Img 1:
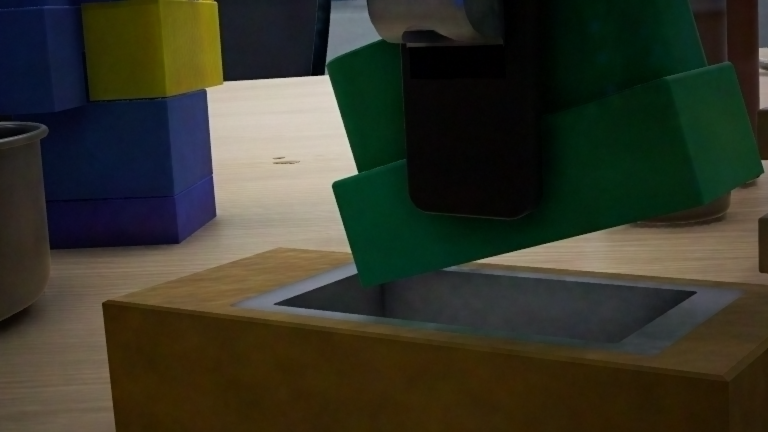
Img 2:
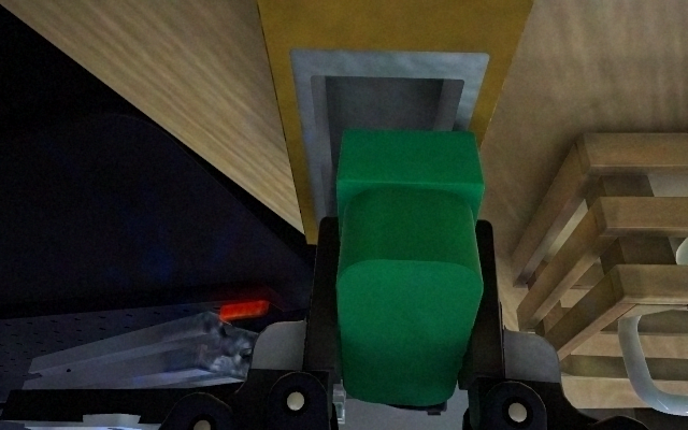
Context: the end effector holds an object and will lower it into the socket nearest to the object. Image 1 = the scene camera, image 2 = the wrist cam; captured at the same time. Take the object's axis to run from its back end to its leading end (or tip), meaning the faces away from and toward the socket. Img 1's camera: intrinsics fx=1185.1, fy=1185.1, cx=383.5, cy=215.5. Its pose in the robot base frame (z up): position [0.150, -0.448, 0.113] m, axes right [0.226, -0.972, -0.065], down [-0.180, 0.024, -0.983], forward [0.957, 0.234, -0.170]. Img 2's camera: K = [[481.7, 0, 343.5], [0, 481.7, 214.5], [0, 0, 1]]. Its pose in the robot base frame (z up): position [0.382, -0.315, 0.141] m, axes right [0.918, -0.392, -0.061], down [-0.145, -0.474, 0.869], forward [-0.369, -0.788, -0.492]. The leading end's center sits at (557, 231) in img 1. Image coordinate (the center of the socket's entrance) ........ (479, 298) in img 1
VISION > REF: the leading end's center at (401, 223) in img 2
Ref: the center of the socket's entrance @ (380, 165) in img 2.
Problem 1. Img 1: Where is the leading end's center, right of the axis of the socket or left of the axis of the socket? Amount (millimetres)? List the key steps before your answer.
Leading end at (557, 231), socket at (479, 298)
Gap along the axis ≈ 10.9 mm
Pushed straight in, it lands at (560, 295)
Its miss has a component of 80.7 px right
Scale that way ≈ 5.92 px/mm
Offset = 80.7 / 5.92 = 13.6 mm
So: Right, 13.6 mm
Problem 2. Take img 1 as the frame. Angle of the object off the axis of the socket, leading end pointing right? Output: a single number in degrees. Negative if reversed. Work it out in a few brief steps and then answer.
Leading end at (557, 231)
10 mm back along its center line: (540, 174)
If it were straight, that would be at (555, 172)
The difference has a component of 14.5 px left
At about 6.05 px/mm, that's 14.5 / 6.05 = 2.4 mm
Its back end leans asin(2.4 / 10) = 14° that way, so its leading end points right
So: 14
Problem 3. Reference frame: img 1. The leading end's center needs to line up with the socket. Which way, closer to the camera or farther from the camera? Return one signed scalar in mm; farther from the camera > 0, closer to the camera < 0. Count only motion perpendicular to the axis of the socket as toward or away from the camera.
0.0
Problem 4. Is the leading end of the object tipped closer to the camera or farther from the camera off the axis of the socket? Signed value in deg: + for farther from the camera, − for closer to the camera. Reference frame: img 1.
-7
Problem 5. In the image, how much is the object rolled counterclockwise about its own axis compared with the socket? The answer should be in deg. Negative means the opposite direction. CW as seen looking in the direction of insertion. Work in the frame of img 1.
1
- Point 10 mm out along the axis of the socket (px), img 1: (476, 240)
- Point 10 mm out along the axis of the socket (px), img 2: (379, 197)
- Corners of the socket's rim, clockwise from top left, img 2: (309, 75), (465, 79), (427, 225), (326, 221)
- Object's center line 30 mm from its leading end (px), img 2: (402, 313)
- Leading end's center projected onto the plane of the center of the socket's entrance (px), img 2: (401, 190)
